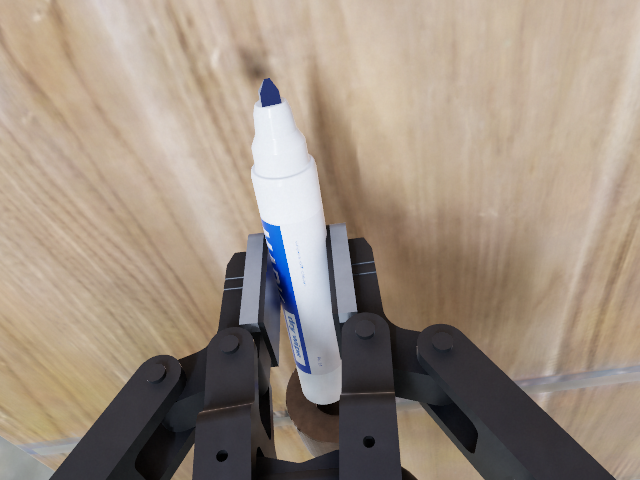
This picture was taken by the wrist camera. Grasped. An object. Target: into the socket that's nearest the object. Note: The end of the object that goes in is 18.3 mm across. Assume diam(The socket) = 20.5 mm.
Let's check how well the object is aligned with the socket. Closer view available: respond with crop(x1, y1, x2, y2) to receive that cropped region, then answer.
crop(250, 250, 480, 480)
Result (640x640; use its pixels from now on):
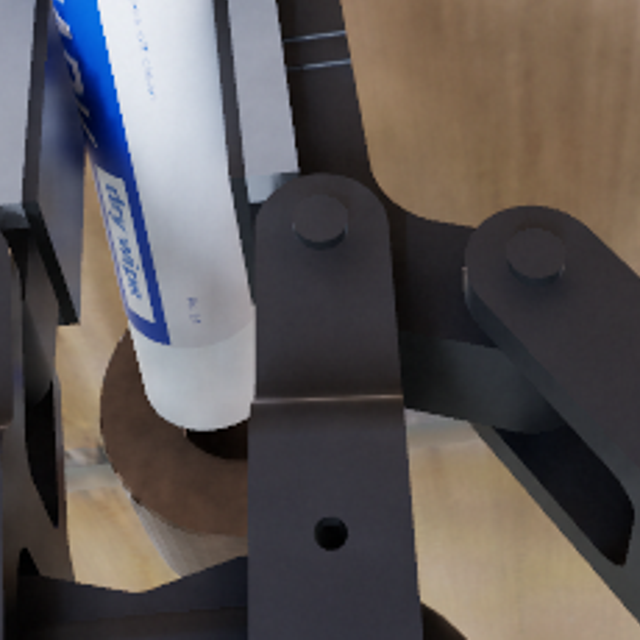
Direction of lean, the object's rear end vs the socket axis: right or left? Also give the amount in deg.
Right, 6°
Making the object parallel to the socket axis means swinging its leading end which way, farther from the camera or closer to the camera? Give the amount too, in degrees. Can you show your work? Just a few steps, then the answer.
If it were straight, the object would be seen about 29° from end-on
It's seen about 40° from end-on
Its rear end leans 40 - 29 = 11° farther from the camera, so its leading end points closer to the camera
So: Farther, 11°
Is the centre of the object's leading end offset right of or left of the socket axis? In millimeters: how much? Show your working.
Leading end at (210, 376), socket at (243, 390)
Gap along the axis ≈ 5.9 mm
Pushed straight in, it lands at (217, 396)
Its miss has a component of 26.1 px left
Scale that way ≈ 7.14 px/mm
Offset = 26.1 / 7.14 = 3.7 mm
So: Left, 3.7 mm
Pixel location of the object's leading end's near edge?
(229, 427)
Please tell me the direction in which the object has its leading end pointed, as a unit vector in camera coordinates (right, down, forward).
[0.13, 0.81, 0.57]
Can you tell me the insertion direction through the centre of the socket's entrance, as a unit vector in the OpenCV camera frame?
[0.19, 0.68, 0.71]
